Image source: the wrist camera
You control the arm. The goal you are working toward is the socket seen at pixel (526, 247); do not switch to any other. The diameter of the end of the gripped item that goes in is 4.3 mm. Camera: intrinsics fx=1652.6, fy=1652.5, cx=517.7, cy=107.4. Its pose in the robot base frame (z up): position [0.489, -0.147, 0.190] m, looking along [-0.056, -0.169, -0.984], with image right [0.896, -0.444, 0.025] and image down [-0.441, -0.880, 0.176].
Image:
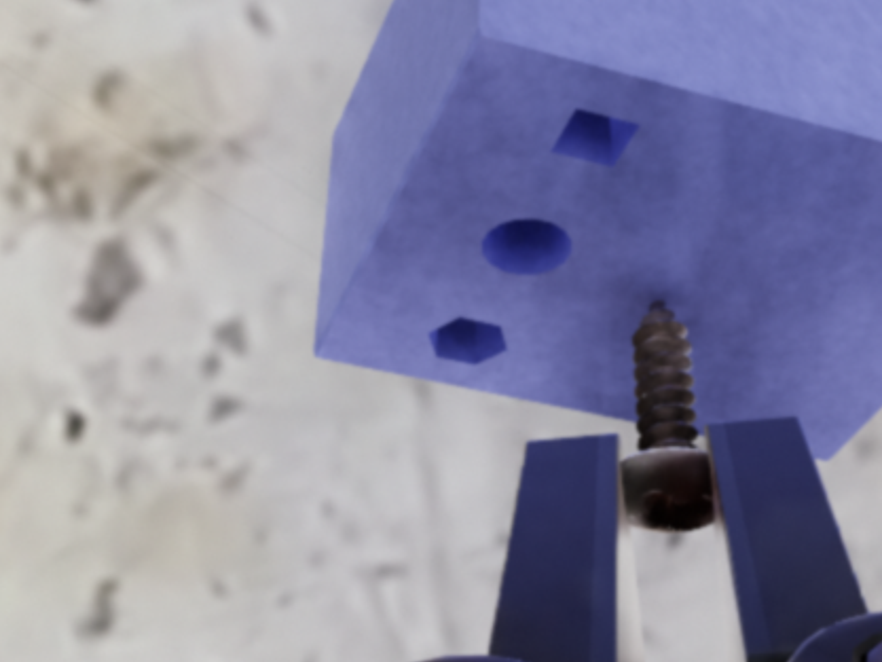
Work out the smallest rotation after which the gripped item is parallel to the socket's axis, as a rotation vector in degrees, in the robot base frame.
[-3, 2, 0]
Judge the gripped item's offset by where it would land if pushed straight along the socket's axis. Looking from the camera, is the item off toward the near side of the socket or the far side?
Far side
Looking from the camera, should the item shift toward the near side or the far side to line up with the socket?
Near side
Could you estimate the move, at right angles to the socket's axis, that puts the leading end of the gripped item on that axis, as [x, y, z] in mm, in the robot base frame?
[-6.4, 9.1, 3.9]
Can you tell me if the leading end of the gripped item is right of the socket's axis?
yes
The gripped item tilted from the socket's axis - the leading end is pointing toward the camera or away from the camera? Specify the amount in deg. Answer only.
3 degrees toward
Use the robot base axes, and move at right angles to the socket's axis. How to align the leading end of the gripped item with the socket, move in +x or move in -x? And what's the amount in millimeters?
6.4 mm -x
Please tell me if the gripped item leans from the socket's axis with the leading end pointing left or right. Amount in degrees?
1 degree right
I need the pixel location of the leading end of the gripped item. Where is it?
[657, 304]
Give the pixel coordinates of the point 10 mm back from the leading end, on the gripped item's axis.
[664, 425]
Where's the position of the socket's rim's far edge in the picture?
[529, 274]
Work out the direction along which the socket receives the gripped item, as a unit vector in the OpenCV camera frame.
[-0.01, -0.73, 0.68]
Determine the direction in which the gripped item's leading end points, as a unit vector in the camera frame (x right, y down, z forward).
[0.00, -0.77, 0.63]
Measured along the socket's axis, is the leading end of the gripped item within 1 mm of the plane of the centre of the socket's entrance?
yes
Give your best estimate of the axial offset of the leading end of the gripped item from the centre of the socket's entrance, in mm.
0.2
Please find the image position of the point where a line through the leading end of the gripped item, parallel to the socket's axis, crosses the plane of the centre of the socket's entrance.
[657, 302]
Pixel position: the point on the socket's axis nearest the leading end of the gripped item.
[526, 249]
